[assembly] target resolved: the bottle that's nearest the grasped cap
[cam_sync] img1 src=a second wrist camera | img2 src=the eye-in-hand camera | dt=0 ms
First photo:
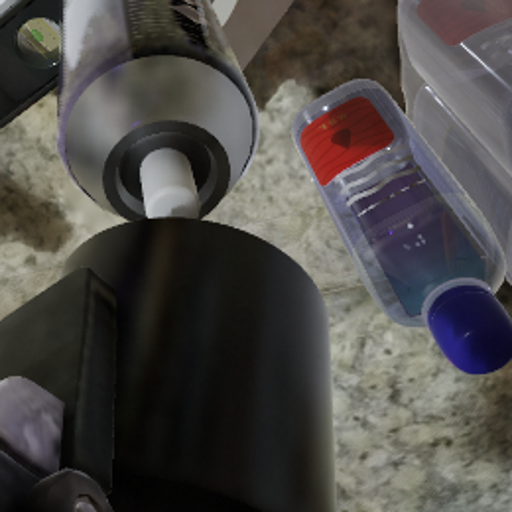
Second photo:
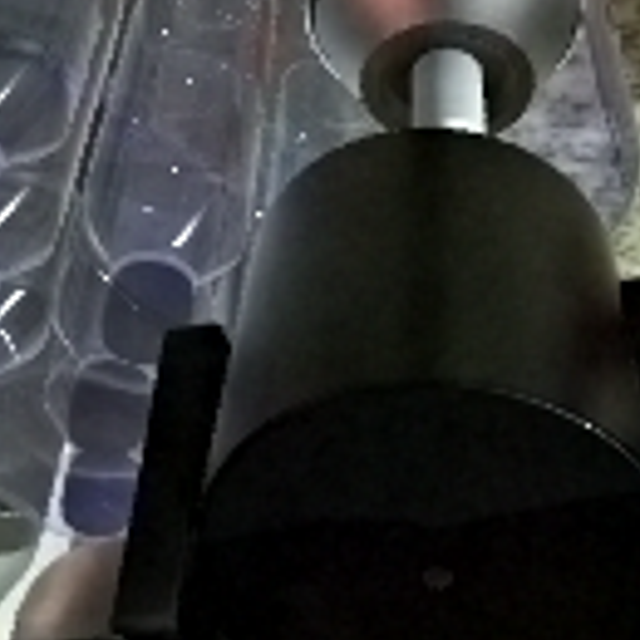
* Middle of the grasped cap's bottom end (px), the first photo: [188, 317]
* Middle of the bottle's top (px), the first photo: [173, 211]
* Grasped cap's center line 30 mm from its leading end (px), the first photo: [167, 468]
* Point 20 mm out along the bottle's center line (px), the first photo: [185, 271]
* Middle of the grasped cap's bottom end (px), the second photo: [431, 284]
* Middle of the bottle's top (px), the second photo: [450, 147]
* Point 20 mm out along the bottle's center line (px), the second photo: [455, 250]
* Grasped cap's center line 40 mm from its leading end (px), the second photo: [435, 524]
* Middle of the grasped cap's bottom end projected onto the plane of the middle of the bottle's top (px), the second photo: [427, 137]
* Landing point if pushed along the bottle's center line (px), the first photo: [171, 228]
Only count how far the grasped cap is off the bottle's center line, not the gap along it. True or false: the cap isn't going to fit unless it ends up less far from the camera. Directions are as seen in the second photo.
False
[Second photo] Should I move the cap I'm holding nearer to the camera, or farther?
I should move it farther.
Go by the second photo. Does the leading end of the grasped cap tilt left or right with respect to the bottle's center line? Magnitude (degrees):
0°
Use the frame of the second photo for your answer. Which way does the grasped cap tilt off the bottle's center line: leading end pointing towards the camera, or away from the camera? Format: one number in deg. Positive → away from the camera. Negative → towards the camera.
16
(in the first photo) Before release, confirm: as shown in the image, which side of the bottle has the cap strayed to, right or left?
Left
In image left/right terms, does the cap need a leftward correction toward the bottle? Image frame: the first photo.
No
